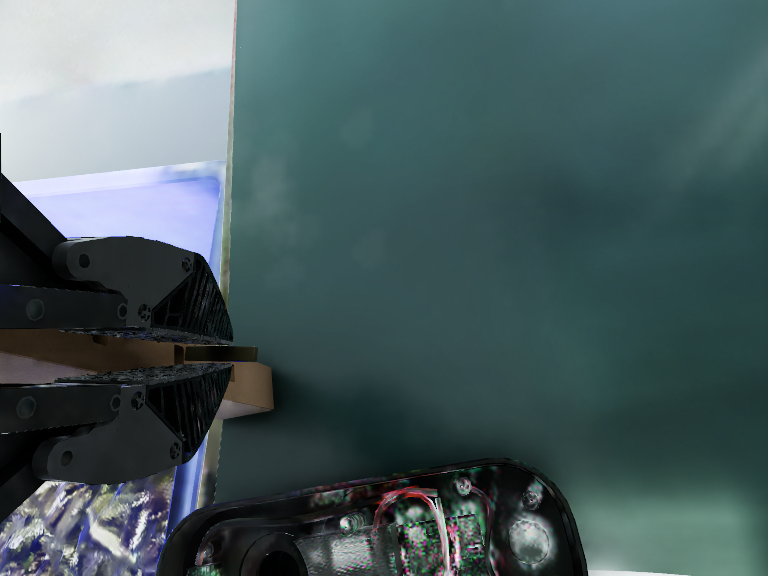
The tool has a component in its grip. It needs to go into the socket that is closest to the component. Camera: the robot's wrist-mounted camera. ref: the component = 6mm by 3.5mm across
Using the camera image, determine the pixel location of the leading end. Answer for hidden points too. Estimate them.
(187,353)

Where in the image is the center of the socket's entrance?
(179,356)

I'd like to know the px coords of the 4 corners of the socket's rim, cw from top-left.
(174,343), (183,347), (183,368), (174,365)

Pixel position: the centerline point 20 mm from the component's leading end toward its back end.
(232,354)

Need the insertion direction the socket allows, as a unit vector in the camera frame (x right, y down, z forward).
[-0.97, 0.21, 0.14]

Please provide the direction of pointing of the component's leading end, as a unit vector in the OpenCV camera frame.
[-0.98, 0.01, 0.19]

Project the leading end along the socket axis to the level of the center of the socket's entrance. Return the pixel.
(174,356)

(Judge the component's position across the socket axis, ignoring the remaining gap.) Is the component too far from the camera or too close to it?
Too close to the camera, by 3 mm.

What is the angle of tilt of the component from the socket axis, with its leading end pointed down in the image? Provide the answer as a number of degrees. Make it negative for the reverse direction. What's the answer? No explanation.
-11

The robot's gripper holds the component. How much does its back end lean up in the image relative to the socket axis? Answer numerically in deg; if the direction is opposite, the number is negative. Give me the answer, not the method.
-11

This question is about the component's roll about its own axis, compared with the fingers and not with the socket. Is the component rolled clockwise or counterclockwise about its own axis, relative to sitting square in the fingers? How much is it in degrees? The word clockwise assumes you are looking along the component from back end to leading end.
Can't tell exactly from this view: somewhere between 25 degrees clockwise and 4 degrees counterclockwise. A closer look or another angle would help.

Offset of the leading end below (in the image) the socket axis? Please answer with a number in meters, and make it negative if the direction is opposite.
0.000

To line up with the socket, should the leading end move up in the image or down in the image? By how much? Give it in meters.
0.000 m

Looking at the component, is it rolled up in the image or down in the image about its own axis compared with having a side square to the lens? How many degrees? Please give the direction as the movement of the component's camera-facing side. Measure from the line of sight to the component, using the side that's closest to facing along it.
Hard to tell from this view: probably between 20 degrees up and 9 degrees down. A closer look or another angle would help.

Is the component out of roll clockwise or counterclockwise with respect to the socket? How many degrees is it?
Hard to tell from this view: somewhere between 13 degrees clockwise and 16 degrees counterclockwise. I'd look again from closer, or from another side.
